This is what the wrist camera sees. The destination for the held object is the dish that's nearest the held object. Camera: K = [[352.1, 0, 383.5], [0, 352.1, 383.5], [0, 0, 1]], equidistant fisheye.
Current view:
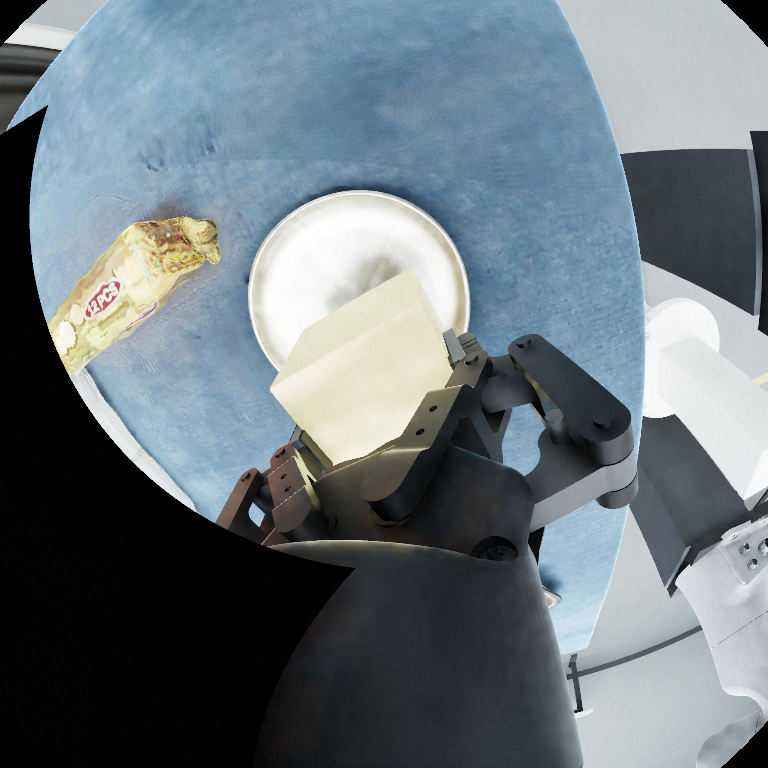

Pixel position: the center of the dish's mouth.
[355, 310]

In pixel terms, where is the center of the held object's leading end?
[386, 348]

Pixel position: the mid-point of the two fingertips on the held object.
[386, 382]

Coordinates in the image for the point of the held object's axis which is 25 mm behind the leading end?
[386, 368]

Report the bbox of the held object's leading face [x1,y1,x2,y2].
[302, 266, 466, 416]

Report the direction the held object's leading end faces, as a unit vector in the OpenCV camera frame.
[0.01, -0.49, 0.87]

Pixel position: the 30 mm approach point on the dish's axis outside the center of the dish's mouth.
[346, 329]

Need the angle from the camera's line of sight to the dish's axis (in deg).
21 degrees

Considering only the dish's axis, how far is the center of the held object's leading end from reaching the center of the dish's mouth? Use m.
0.0059 m

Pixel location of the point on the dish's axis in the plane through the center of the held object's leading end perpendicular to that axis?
[353, 313]

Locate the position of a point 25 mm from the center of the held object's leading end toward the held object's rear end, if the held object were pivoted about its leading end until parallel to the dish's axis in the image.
[382, 368]

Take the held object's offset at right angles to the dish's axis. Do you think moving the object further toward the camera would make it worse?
No

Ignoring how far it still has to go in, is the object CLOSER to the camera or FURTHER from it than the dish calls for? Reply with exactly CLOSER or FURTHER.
FURTHER

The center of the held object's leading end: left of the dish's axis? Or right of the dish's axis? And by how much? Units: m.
right, 0.0240 m

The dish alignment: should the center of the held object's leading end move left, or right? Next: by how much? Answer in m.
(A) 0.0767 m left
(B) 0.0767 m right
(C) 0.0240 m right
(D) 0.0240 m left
D

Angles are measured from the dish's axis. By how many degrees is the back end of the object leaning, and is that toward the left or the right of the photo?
4°, toward the right.

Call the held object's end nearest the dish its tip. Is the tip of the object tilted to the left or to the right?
The tip is tilted to the left.

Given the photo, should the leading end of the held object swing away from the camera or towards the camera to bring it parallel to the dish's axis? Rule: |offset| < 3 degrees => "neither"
neither

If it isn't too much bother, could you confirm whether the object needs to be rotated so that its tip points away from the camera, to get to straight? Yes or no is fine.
No

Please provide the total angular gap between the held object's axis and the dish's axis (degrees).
5 degrees
